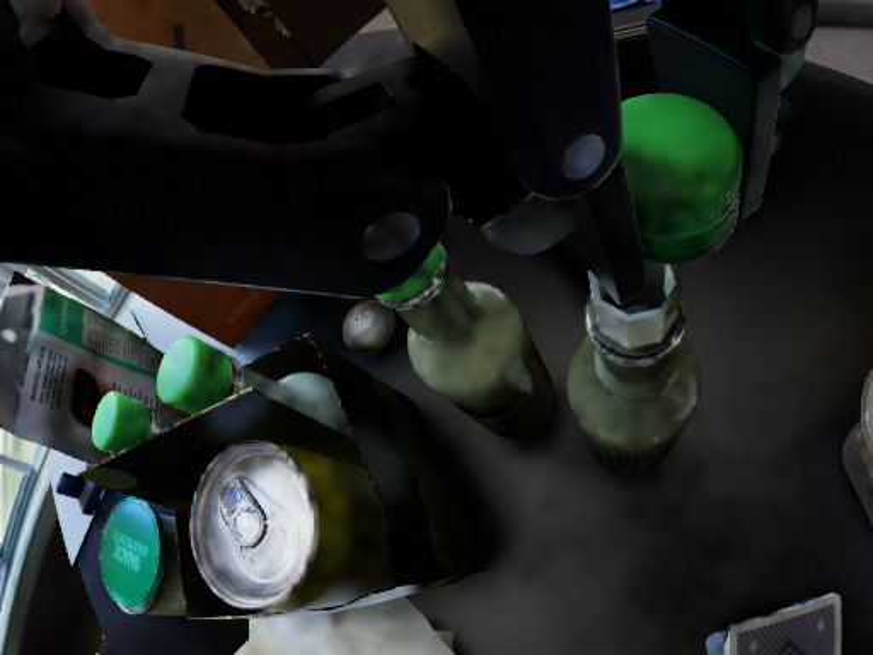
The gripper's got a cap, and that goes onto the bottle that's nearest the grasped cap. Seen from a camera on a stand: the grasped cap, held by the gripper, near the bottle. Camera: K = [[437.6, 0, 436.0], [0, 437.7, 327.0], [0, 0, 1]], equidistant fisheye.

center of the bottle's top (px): (634, 277)
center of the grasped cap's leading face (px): (668, 206)
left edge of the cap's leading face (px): (601, 208)
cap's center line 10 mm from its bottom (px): (665, 171)
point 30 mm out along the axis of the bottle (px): (628, 176)
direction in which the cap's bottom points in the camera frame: [0.47, 0.36, 0.81]
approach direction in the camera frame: [0.39, 0.43, 0.81]
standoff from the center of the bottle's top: 17.0 mm
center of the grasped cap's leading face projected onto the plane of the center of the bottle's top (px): (666, 258)
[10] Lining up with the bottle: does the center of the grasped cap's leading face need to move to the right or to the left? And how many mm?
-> 6.7 mm left
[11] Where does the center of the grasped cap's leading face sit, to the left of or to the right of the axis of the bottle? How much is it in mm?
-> 6.7 mm right
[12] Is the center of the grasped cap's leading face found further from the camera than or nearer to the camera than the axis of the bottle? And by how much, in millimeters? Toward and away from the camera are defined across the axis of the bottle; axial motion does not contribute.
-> 5.1 mm further
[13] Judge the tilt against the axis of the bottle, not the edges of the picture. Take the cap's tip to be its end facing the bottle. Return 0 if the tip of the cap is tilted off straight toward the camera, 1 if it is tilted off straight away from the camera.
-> 1
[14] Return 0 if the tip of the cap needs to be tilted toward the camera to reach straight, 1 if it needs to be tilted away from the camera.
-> 0
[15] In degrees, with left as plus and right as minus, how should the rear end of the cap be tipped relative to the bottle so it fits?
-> -4°
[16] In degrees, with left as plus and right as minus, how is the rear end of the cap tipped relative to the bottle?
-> +4°
